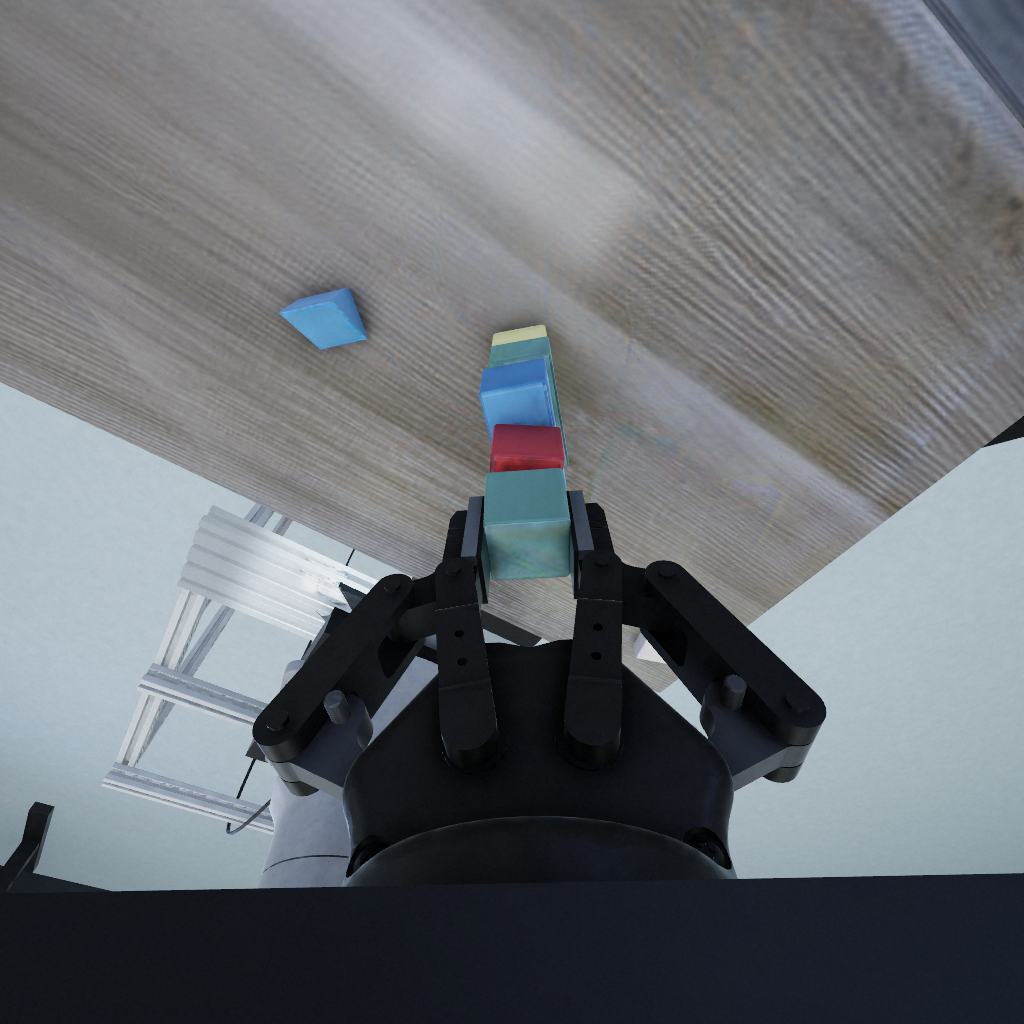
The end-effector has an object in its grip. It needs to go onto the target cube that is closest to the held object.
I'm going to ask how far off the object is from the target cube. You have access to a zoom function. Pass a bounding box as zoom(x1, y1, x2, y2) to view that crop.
zoom(450, 430, 630, 610)
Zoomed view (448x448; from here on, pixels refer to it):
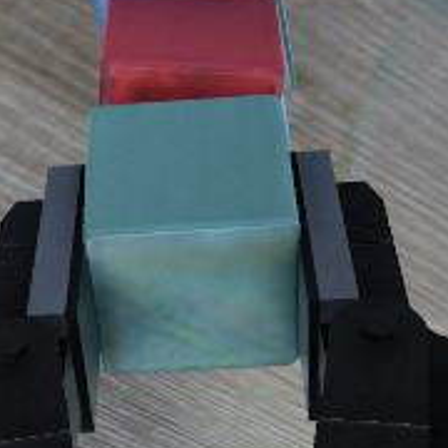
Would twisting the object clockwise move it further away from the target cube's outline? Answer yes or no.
No
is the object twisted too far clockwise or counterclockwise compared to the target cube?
counterclockwise
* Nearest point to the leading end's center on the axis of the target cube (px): [187, 170]
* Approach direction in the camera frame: [0.02, -0.56, 0.83]
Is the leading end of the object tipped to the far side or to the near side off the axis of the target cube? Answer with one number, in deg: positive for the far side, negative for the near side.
-9
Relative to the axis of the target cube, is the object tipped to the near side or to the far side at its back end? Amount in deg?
Far side, 9°
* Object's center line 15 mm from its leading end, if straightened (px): [189, 226]
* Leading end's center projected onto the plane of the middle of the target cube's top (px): [189, 146]
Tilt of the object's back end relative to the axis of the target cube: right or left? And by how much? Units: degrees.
Right, 1°
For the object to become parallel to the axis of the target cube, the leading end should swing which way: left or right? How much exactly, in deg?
Right, 1°
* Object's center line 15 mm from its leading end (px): [191, 238]
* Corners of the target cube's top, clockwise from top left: [102, 60], [285, 70], [266, 223], [96, 213]
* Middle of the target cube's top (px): [187, 144]
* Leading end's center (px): [189, 172]
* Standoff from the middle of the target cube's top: 8 mm
